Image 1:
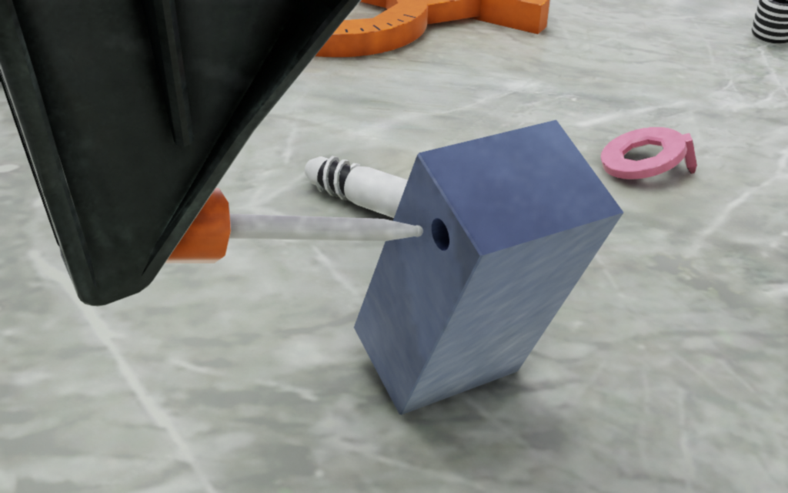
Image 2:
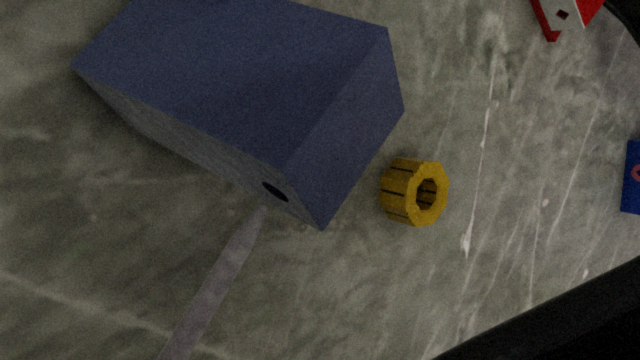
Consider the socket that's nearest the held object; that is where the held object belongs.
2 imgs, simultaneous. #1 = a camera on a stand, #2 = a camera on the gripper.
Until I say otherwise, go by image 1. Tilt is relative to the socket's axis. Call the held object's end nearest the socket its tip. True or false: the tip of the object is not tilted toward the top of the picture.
True
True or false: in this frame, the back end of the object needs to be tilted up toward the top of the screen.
False
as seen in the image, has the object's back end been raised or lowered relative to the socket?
it's been raised.
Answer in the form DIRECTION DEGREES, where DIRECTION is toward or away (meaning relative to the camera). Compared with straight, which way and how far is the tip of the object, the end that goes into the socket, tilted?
away 6
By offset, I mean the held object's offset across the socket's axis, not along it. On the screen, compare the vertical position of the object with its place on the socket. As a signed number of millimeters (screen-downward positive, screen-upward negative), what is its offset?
-1.8 mm
